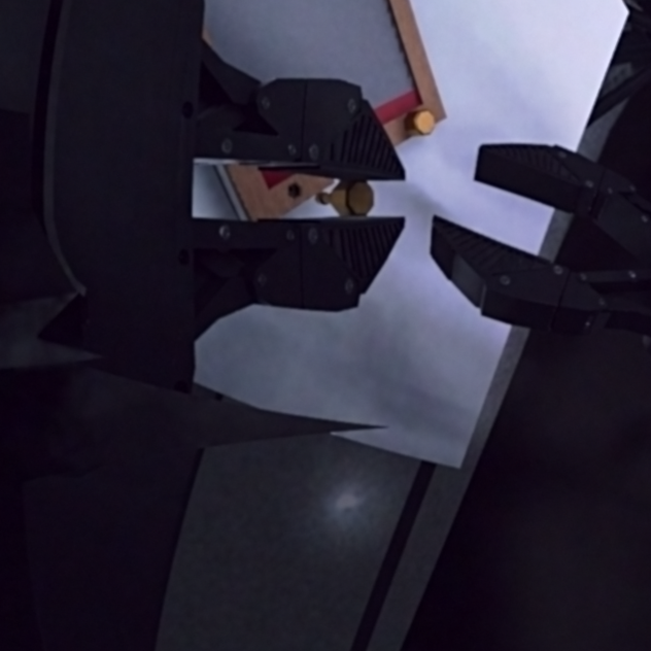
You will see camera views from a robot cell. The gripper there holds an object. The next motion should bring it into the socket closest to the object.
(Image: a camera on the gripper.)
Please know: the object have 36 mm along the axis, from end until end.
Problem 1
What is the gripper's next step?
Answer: Tilt the object's rear end 3° closer to the camera, pivoting on its leading end. Move the object 3.0 mm up in the image and 2.7 mm farther from the camera. Then push it straight in.
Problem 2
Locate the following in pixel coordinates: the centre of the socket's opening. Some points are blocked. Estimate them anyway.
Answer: [294, 191]
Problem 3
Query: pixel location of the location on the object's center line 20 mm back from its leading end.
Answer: [339, 198]
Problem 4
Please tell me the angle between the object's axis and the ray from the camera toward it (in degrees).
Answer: 31
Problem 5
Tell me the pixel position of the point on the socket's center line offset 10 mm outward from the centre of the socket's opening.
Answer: [303, 191]
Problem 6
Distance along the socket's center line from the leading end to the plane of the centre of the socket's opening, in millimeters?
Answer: 30.0 mm
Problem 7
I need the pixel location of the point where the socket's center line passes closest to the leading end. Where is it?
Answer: [321, 192]
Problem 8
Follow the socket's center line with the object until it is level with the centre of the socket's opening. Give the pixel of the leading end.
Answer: [289, 197]
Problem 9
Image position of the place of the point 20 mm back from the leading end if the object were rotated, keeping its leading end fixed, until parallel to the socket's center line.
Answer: [337, 199]
